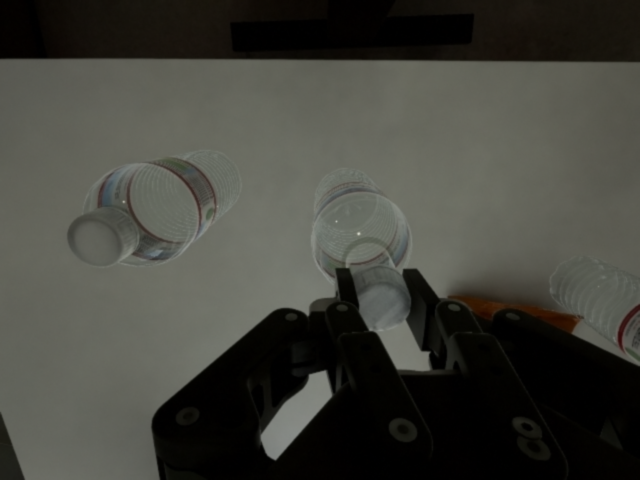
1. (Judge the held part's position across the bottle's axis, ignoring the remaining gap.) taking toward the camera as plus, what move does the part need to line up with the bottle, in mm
+3.2 mm
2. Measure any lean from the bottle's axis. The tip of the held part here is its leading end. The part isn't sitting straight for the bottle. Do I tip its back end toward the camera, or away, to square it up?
Toward
